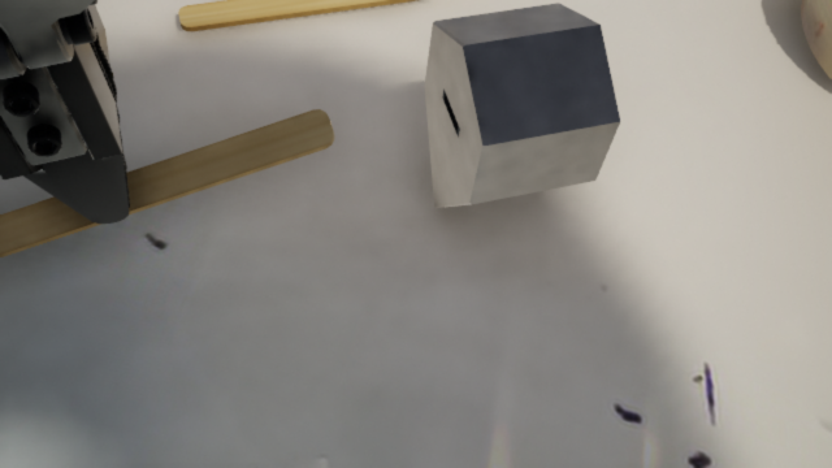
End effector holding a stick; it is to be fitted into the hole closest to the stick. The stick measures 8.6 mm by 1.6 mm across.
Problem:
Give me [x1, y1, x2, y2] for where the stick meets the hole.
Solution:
[190, 0, 530, 340]
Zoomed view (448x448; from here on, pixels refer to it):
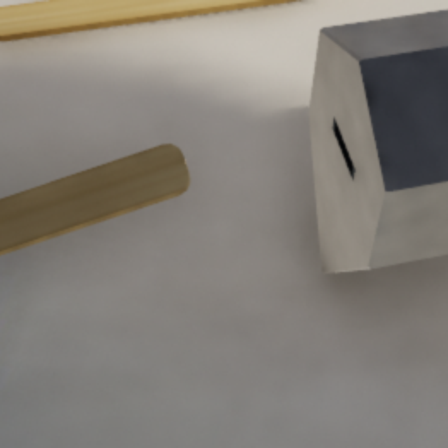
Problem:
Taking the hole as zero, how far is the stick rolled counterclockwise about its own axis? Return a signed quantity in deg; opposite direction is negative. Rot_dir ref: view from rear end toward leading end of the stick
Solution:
-14
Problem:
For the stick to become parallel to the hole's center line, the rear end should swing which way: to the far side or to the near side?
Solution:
near side
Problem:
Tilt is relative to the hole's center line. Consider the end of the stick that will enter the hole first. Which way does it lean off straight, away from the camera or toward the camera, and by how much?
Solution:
Toward the camera, 11°
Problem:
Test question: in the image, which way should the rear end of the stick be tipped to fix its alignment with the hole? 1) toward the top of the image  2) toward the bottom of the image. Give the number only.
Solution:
1
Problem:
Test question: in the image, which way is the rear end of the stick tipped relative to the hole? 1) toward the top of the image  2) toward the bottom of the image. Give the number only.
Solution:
2
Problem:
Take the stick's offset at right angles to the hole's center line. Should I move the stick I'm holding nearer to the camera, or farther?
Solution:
I should move it nearer.
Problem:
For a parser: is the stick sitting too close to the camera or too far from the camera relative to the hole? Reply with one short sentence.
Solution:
It is too far from the camera.
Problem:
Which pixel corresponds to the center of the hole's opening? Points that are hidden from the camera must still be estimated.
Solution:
(343, 148)
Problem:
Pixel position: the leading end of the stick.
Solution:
(186, 164)
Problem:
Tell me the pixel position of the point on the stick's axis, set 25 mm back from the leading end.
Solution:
(38, 214)
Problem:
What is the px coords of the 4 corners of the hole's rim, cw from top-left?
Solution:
(335, 122), (353, 165), (351, 175), (334, 132)
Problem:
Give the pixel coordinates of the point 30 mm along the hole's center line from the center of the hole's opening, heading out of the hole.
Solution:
(161, 179)
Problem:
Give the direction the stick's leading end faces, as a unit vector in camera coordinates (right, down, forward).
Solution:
[0.95, -0.32, 0.01]
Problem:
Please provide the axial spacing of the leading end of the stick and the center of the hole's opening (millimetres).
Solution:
25 mm
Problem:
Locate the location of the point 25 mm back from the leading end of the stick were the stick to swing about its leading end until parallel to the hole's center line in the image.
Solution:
(28, 191)
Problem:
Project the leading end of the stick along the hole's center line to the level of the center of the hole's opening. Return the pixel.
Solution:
(335, 139)
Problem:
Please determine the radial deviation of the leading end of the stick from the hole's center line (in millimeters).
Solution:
4 mm
